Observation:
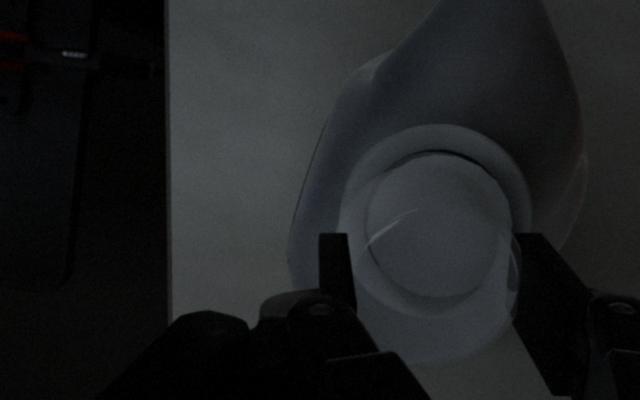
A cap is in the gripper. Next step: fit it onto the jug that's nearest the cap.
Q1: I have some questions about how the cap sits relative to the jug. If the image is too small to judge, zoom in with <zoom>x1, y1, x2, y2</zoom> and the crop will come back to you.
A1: <zoom>270, 40, 580, 350</zoom>
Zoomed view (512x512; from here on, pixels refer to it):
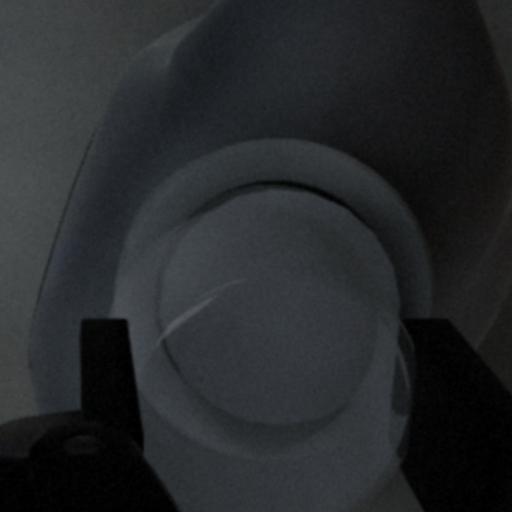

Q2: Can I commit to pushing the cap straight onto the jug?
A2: No. Swing the cap's rear end 6° to the left and 16° toward the top of the picture, pivoting on its leading end. Shift the cap 6 mm to the right and 4 mm toward the top of the picture. Then push it straight on.
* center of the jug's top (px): (279, 307)
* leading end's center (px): (244, 338)
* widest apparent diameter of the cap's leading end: 281 px
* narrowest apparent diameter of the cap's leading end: 252 px

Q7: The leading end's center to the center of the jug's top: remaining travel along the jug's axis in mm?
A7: Unclear when looking along the axis: about 0 to 17 mm. A look from the side would help.
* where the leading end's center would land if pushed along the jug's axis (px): (242, 332)
